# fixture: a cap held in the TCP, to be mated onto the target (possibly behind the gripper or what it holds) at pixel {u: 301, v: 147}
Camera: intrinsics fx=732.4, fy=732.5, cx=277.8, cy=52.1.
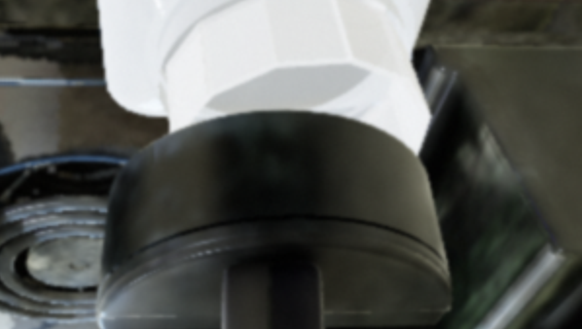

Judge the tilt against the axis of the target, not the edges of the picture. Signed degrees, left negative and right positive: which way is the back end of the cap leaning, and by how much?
-5°
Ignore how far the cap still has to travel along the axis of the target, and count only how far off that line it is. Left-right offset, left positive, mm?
7.5 mm
